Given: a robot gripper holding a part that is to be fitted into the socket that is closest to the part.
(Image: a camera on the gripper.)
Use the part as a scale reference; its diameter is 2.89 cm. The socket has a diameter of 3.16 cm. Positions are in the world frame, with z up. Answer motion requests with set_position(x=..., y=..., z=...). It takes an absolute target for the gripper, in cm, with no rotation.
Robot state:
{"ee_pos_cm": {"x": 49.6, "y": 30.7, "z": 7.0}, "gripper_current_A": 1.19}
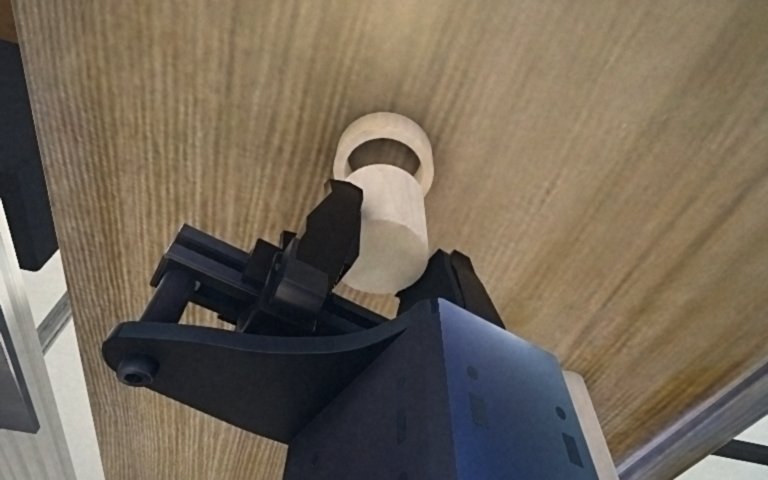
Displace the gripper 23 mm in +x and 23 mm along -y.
set_position(x=51.9, y=28.4, z=7.0)
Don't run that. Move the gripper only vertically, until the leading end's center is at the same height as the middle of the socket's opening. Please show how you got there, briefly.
Now at {"x": 49.6, "y": 30.7, "z": 7.0}
Move by {"x": 0.0, "y": 0.0, "z": -3.4}
x: 49.6 + 0.0 = 49.6
y: 30.7 + 0.0 = 30.7
z: 7.0 - 3.4 = 3.6
Answer: set_position(x=49.6, y=30.7, z=3.6)
